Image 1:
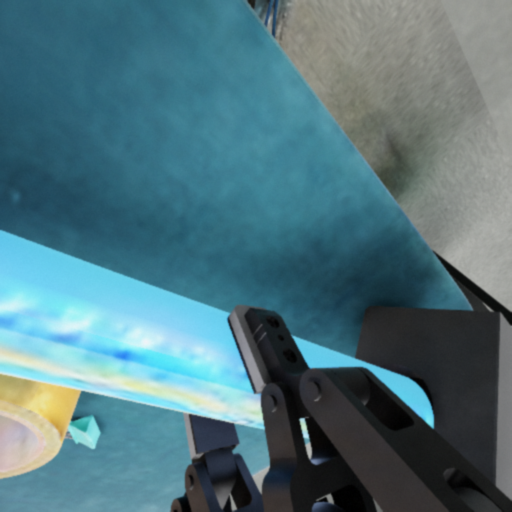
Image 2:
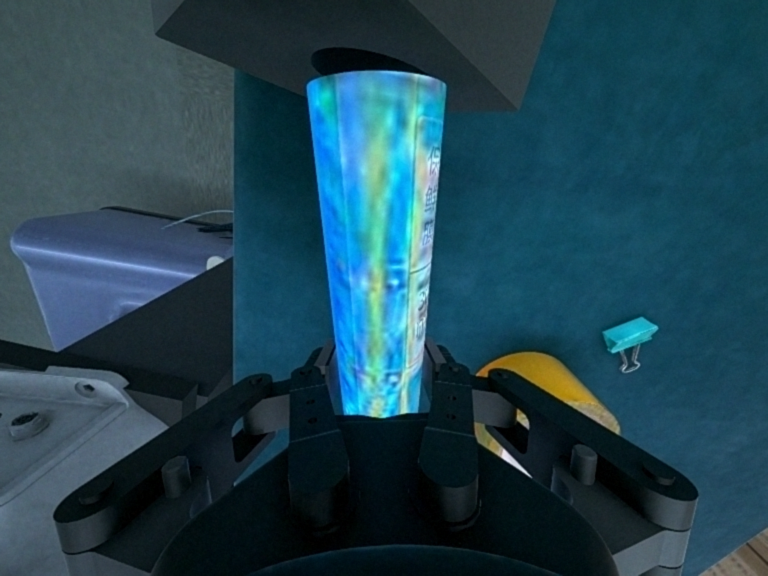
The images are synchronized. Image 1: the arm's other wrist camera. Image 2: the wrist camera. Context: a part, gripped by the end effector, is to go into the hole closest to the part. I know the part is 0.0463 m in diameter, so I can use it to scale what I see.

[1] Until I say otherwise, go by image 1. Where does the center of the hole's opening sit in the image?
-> [393, 400]
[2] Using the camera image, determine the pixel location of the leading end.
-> [397, 413]
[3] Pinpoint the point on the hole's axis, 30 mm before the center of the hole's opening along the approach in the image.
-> [369, 388]
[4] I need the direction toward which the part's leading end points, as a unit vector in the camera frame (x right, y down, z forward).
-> [0.85, 0.39, 0.36]
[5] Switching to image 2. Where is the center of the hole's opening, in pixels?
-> [377, 81]
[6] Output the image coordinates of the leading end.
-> [376, 88]
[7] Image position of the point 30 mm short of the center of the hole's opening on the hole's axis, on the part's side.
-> [364, 169]
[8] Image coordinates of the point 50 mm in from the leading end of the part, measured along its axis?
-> [378, 233]
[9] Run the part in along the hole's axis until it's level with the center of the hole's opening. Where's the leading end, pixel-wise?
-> [379, 72]
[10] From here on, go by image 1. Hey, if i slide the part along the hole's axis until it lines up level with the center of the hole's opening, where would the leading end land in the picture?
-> [400, 415]
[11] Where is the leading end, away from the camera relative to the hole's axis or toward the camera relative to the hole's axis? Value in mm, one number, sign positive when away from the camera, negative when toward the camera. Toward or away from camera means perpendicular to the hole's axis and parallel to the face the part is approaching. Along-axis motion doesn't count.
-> -7
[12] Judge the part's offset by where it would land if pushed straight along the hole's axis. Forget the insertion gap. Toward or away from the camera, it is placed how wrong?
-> Too much toward the camera
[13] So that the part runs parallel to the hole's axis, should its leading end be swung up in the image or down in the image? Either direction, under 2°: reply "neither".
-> down
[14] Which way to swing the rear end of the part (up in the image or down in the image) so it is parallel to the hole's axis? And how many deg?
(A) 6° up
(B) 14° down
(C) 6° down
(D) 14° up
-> A
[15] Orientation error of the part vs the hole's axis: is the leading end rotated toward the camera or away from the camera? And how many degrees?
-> toward, 10°
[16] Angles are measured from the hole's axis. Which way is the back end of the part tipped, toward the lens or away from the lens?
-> Away from the lens
